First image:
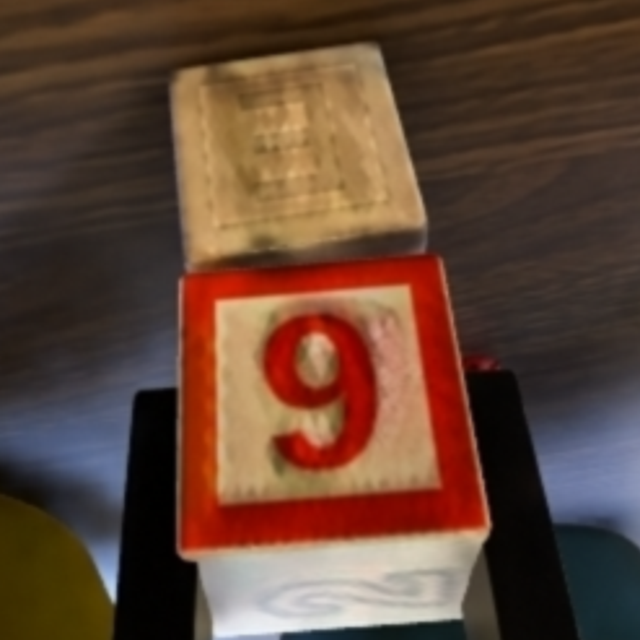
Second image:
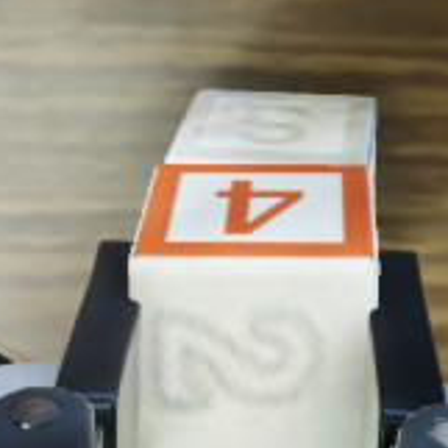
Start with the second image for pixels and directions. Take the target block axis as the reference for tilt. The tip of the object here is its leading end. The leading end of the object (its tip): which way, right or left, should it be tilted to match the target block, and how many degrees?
Right, 5°
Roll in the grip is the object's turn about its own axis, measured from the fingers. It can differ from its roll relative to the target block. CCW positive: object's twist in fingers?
+2°
